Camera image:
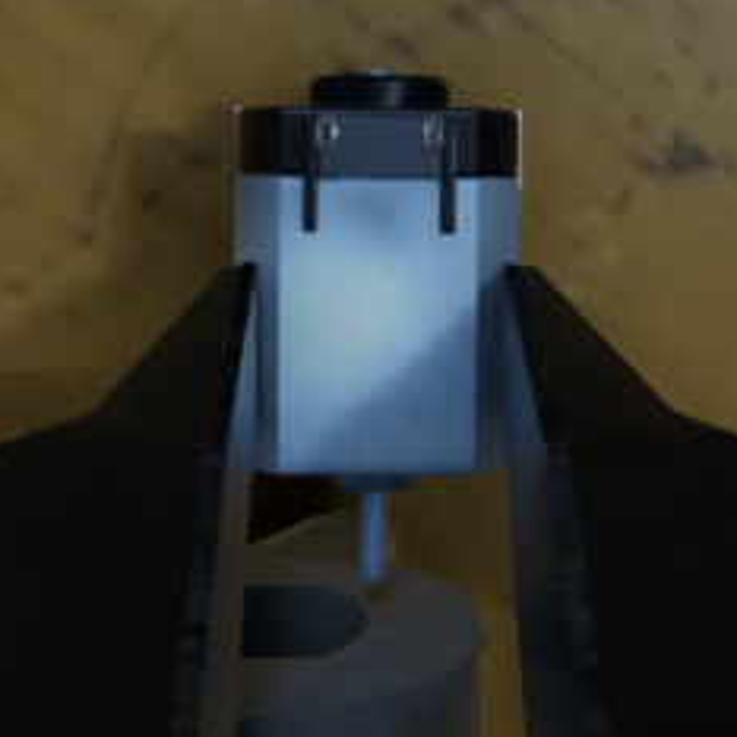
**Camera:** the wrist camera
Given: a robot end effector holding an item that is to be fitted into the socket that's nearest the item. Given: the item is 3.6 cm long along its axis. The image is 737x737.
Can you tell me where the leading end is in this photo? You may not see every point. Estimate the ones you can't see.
[374, 581]

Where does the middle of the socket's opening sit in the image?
[221, 620]

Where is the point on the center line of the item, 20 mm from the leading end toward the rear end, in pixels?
[376, 300]

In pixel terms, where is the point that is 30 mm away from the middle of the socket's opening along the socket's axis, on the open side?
[219, 203]

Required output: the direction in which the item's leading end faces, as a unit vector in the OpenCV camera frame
[-0.01, 1.00, 0.03]

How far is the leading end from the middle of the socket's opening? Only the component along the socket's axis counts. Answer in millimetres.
3.0 mm

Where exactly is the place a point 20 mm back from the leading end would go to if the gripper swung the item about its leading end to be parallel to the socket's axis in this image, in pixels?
[376, 304]

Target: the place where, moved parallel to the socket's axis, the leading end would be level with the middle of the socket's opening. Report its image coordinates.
[373, 621]

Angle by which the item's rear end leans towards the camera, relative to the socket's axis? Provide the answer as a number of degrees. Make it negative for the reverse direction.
-6.7

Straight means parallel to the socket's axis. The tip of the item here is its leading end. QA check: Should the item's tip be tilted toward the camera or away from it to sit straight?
The tip should be tilted 6.7° away from the camera.

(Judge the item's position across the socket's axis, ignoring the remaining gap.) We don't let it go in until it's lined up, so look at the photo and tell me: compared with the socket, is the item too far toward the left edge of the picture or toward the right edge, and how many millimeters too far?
Toward the right edge, 10.9 mm

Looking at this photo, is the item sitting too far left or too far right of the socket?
It's sitting too far right.

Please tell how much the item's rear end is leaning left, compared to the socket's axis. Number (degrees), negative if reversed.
-0.3
